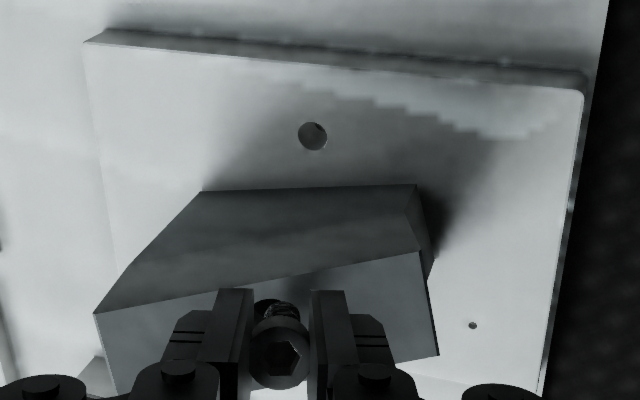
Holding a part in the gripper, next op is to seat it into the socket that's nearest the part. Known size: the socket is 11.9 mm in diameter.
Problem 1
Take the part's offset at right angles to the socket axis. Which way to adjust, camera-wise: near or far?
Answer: Far.
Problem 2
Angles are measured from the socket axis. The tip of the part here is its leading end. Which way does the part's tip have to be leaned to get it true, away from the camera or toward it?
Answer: Toward
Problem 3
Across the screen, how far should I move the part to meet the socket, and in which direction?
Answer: 2.5 mm to the left
